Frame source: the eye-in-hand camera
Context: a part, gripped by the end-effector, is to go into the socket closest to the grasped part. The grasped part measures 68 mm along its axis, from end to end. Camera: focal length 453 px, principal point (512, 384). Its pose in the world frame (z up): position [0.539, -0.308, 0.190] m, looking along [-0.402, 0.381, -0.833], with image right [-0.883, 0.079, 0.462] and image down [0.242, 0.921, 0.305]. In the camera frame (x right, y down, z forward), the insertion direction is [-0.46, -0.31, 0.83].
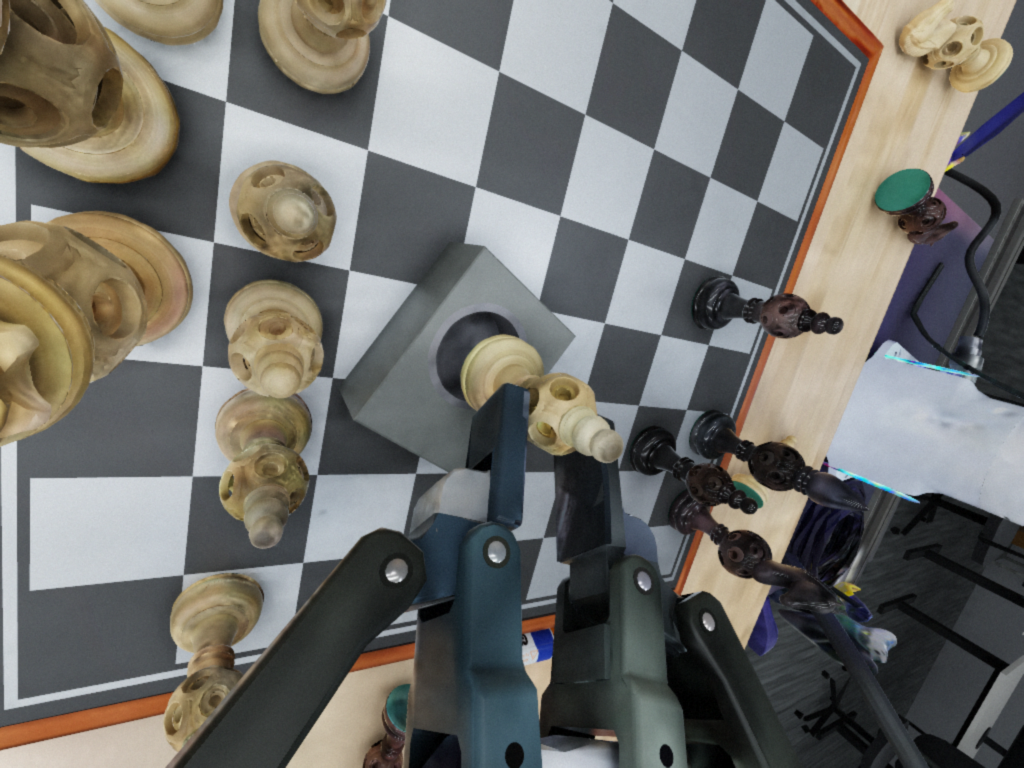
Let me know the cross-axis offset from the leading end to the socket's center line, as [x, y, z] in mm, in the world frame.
[4.7, -6.6, 0.0]
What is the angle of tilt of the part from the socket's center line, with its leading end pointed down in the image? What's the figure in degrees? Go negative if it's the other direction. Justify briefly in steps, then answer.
Leading end at (497, 374)
50 mm back along its center line: (575, 424)
If it were straight, that would be at (582, 430)
The difference has a component of 8.0 px up in the image
At about 3.57 px/mm, that's 8.0 / 3.57 = 2.2 mm
Its tail end leans asin(2.2 / 50) = 3° that way, so its leading end points down in the image
So: 3
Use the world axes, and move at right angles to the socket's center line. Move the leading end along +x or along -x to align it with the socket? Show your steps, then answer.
Move right ≈ -5.3 mm, along [-1.00, 0.09, 0.00]
Move down in the image ≈ -6.1 mm, along [0.09, 1.00, 0.00]
x: -5.3 × -1.0 + -6.1 × 0.09 = 4.8 mm
So: +x
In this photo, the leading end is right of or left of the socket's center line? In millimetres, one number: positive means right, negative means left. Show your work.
Leading end at (497, 374), socket at (480, 357)
Gap along the axis ≈ 2.4 mm
Pushed straight in, it lands at (494, 372)
Its miss has a component of 14.0 px right
Scale that way ≈ 2.65 px/mm
Offset = 14.0 / 2.65 = 5.3 mm
So: 5.3
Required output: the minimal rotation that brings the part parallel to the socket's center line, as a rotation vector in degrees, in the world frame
[-3, -3, 0]
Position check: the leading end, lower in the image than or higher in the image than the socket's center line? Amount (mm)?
6.1 mm lower
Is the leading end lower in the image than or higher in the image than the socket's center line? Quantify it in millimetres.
6.1 mm lower
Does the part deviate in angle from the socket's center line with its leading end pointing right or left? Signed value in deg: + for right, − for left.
3
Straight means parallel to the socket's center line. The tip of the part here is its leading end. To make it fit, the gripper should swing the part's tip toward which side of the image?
Left
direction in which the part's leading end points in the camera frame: [-0.42, -0.27, 0.87]
